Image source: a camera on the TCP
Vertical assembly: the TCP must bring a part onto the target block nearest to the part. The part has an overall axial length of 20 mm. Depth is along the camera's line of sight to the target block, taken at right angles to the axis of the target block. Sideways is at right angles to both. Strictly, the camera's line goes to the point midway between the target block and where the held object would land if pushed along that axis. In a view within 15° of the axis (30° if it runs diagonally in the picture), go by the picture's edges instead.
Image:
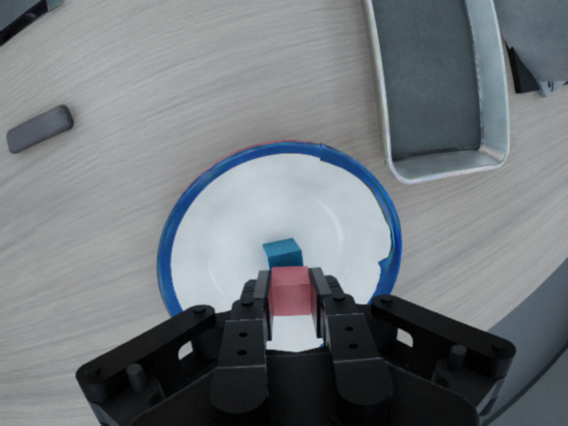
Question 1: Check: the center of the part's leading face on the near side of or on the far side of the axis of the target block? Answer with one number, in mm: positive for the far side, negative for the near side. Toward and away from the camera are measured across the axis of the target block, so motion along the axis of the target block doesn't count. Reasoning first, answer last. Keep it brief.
Leading end at (290, 281), target block at (287, 268)
Gap along the axis ≈ 4.1 mm
Pushed straight on, it lands at (288, 278)
Its miss has a component of 8.9 px to the far side
Scale that way ≈ 1.46 px/mm
Offset = 8.9 / 1.46 = 6.1 mm
Final answer: 6.1
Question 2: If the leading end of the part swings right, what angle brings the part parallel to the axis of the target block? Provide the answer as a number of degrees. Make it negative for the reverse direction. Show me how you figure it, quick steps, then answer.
Leading end at (290, 281)
20 mm back along its center line: (291, 300)
If it were straight, that would be at (299, 299)
The difference has a component of 7.7 px left
At about 1.93 px/mm, that's 7.7 / 1.93 = 4.0 mm
Its back end leans asin(4.0 / 20) = 12° that way, so its leading end points right
Final answer: -12
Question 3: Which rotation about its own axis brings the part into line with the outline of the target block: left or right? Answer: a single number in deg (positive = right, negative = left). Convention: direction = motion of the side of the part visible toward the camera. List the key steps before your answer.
Across its leading end, its midline runs from (272, 281) to (308, 280)
Matched to the target block, that would run from (273, 283) to (307, 279)
So it's rolled about 6° right
Final answer: -6
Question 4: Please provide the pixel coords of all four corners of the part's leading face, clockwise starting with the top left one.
(272, 266), (308, 265), (308, 294), (273, 296)
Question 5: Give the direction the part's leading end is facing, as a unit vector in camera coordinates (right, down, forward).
[-0.01, -0.29, 0.96]
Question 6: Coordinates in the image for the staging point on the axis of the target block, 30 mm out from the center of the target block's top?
(300, 295)
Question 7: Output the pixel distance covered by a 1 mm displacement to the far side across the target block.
1.5
